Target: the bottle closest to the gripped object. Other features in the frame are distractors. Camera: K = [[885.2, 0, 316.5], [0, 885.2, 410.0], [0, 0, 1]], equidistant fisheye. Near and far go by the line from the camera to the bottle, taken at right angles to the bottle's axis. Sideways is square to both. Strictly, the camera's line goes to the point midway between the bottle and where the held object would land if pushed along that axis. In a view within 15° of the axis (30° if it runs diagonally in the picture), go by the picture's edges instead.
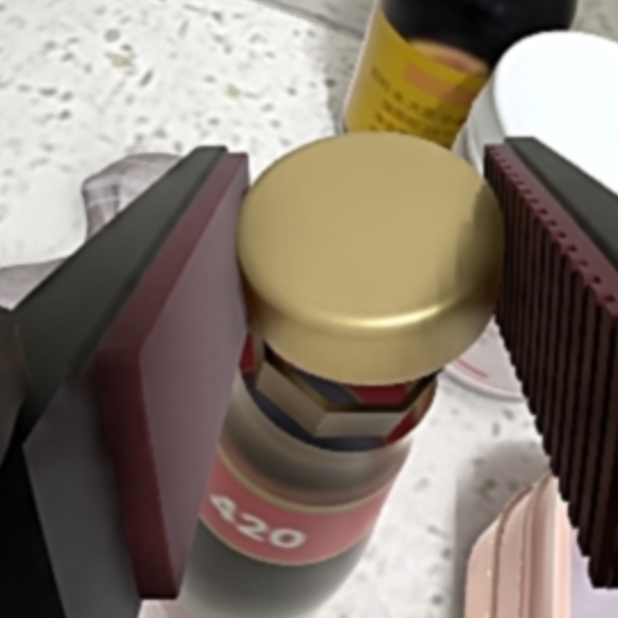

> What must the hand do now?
Tilt the gripped object's back end 17 deg to the right, pivoting on its leading end. Move the gripped object 1.6 mm nearer to the camera. Then guide it straight on.
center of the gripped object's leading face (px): [370, 279]
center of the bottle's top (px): [355, 326]
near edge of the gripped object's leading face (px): [321, 379]
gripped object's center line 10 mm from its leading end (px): [369, 227]
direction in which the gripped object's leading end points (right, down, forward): [0.06, 0.51, 0.86]
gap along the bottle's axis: 9.4 mm
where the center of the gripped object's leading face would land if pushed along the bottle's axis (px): [353, 314]
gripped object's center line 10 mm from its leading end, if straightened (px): [392, 235]
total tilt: 17 deg
